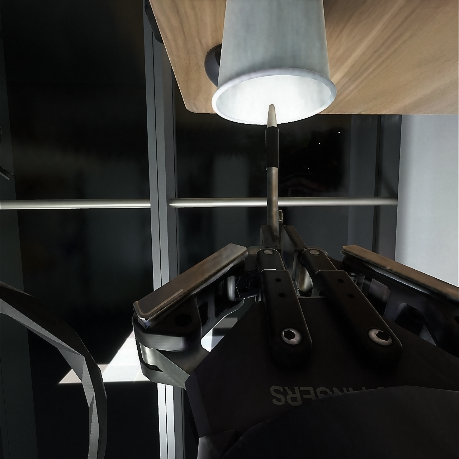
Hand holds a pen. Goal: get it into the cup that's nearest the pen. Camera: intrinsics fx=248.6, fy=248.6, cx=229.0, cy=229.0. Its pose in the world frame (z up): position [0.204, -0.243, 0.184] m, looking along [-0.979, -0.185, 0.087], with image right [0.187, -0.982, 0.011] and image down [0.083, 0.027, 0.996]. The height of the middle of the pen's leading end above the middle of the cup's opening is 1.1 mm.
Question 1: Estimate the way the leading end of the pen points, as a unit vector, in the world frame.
[-0.19, -0.06, -0.98]
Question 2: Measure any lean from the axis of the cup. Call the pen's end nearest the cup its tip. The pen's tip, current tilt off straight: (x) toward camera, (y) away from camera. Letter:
y
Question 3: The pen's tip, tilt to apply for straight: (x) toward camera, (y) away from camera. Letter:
x
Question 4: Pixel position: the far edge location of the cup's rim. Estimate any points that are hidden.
[271, 123]
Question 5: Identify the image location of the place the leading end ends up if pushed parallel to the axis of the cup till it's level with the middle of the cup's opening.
[271, 104]
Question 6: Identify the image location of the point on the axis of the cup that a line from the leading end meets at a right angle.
[271, 106]
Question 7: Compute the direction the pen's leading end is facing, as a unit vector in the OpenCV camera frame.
[0.01, -0.99, 0.12]
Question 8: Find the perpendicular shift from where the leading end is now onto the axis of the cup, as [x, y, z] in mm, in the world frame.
[-1.4, -0.2, 0.0]
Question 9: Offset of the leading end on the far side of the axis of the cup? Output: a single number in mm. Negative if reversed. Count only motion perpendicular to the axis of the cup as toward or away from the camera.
-1.4
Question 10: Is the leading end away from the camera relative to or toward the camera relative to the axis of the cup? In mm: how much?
toward, 1.4 mm
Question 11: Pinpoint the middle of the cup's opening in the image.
[271, 105]
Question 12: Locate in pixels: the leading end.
[271, 105]
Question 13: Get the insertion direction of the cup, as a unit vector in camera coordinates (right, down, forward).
[-0.01, -1.00, -0.09]
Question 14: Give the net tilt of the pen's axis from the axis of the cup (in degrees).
12 degrees
